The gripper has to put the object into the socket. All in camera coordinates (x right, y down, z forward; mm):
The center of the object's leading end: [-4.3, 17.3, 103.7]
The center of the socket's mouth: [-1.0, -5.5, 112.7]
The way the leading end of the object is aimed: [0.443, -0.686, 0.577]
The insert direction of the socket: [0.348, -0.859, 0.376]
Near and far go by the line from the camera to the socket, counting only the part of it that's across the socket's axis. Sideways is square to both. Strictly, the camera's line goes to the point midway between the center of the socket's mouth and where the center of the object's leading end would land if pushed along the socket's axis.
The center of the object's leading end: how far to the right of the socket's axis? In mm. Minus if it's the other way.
5.6
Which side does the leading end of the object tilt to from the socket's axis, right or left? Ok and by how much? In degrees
9 deg right
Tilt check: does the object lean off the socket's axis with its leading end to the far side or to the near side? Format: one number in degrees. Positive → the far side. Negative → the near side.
14
